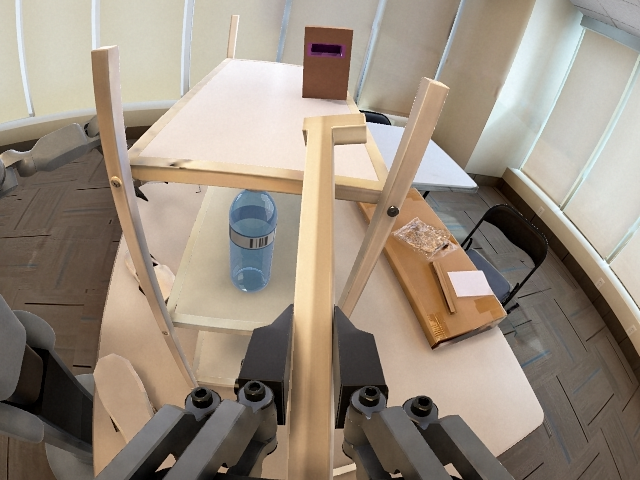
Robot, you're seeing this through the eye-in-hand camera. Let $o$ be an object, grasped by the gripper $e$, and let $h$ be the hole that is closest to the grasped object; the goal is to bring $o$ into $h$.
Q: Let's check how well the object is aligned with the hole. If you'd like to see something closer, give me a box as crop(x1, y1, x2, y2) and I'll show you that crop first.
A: crop(120, 0, 470, 350)
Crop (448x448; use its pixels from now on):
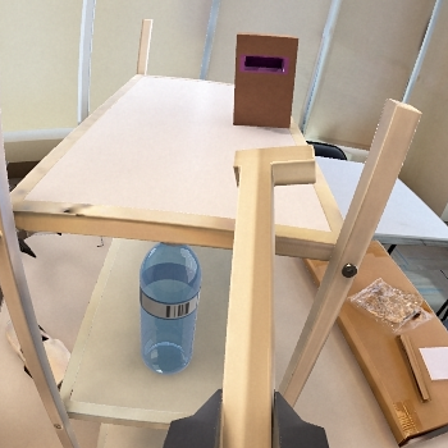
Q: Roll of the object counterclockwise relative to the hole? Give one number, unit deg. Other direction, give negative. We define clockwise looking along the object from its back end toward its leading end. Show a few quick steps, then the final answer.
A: Across its leading end, its midline runs from (236, 161) to (313, 155)
Matched to the hole, that would run from (236, 155) to (313, 161)
So it's rolled about 10° counterclockwise
Final answer: 10
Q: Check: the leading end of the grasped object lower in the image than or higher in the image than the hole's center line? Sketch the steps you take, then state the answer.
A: Leading end at (275, 157), hole at (264, 64)
Gap along the axis ≈ 241.7 mm
Pushed straight in, it lands at (265, 81)
Its miss has a component of 16.8 px down in the image
Scale that way ≈ 0.85 px/mm
Offset = 16.8 / 0.85 = 19.8 mm
Final answer: Lower
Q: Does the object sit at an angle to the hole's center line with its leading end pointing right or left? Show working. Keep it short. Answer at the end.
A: Leading end at (275, 157)
50 mm back along its center line: (276, 219)
If it were straight, that would be at (279, 199)
The difference has a component of 3.0 px left
At about 2.23 px/mm, that's 3.0 / 2.23 = 1.3 mm
Its back end leans asin(1.3 / 50) = 1° that way, so its leading end points right
Final answer: Right
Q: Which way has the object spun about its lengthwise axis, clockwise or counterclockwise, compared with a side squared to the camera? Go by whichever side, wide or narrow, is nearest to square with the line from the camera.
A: Counterclockwise
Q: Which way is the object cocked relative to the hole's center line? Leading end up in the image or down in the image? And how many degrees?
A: Up, 13°
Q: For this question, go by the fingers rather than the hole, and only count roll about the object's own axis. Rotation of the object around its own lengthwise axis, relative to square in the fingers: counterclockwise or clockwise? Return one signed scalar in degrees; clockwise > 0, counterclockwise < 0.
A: -10
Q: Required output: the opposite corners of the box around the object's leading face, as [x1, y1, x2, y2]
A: [234, 143, 313, 172]
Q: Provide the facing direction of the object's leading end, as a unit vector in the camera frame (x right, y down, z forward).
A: [0.02, -0.83, 0.55]
